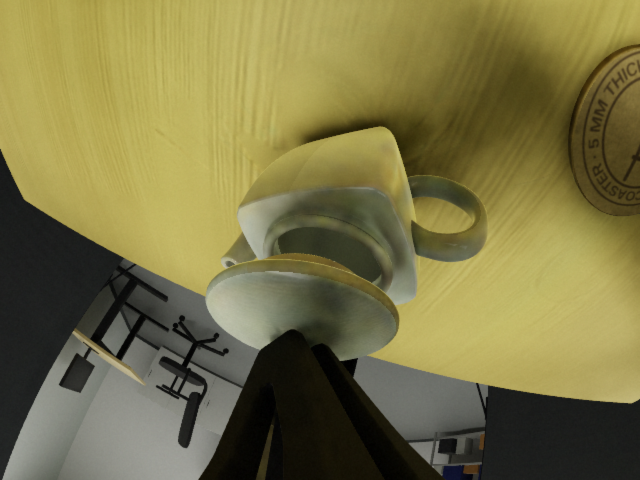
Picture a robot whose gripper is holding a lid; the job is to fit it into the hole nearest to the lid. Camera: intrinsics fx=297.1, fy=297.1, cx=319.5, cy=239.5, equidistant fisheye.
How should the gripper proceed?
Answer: Tilt the lid's tail end 9° left, pivoting on its leading end. Move the lid 3.5 mm right and 7.0 mm to the far side. Then push it straight in.
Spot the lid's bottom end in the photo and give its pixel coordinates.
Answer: (305, 291)
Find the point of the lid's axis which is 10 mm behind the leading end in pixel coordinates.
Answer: (300, 319)
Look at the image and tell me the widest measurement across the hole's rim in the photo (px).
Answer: 116 px
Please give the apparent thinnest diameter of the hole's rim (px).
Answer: 70 px
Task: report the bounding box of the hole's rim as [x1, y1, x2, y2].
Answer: [269, 228, 381, 304]
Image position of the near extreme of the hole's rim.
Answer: (338, 233)
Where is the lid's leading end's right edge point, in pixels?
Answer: (362, 302)
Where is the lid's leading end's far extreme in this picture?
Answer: (297, 317)
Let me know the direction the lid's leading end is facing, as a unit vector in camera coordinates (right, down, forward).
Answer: [0.11, -0.73, 0.67]
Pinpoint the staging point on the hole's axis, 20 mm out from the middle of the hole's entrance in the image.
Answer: (307, 319)
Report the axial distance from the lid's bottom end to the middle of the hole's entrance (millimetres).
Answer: 14.6 mm
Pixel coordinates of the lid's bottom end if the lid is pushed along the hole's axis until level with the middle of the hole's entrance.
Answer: (318, 256)
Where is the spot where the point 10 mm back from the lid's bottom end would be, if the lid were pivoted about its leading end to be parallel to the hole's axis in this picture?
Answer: (295, 318)
